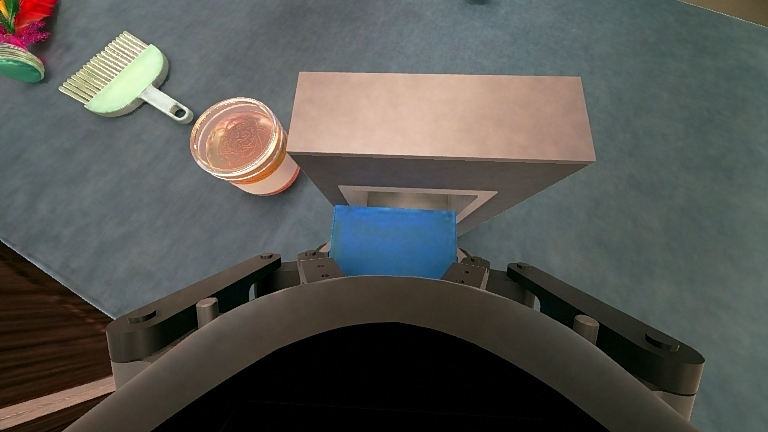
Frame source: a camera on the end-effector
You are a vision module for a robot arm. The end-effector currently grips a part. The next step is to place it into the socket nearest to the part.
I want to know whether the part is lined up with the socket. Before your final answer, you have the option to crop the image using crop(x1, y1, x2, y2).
crop(230, 90, 560, 420)
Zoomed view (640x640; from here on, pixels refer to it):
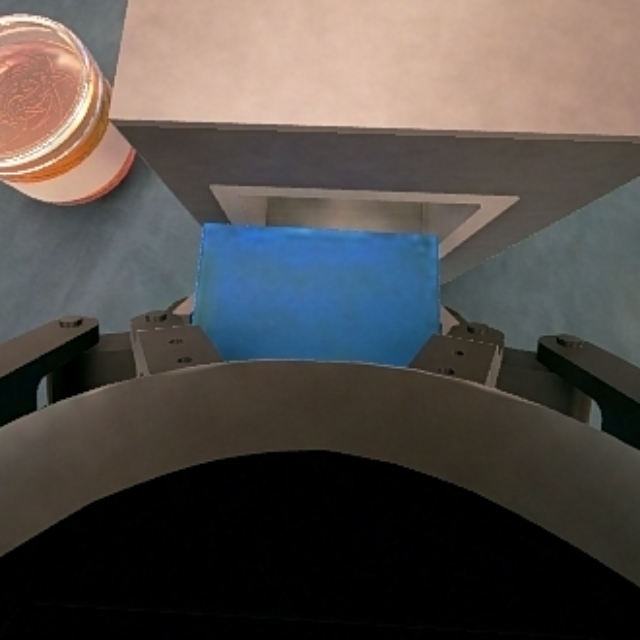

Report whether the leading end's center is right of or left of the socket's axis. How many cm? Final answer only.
1.1 cm left

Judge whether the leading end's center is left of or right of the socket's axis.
Left

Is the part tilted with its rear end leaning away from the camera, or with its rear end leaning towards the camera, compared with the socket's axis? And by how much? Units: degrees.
1 degree towards

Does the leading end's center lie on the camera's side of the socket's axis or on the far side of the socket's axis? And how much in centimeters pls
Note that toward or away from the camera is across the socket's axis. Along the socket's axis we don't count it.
Unclear from this view: probably between 1.1 cm to the camera's side and 0.0 cm. A closer look or another angle would help.

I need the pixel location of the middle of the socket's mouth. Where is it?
(349, 232)

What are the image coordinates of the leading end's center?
(317, 256)

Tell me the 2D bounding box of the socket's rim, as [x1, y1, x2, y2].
[238, 195, 484, 257]

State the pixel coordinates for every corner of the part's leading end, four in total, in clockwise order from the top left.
(202, 222), (439, 234), (393, 278), (237, 270)

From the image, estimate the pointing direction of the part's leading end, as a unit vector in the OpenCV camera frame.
[0.06, -0.96, 0.26]

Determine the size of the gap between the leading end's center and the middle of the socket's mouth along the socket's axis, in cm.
1.0

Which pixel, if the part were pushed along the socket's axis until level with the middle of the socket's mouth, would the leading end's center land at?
(318, 227)

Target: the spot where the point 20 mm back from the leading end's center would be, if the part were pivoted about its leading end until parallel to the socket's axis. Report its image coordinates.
(314, 317)

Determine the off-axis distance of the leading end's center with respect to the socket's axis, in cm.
1.2
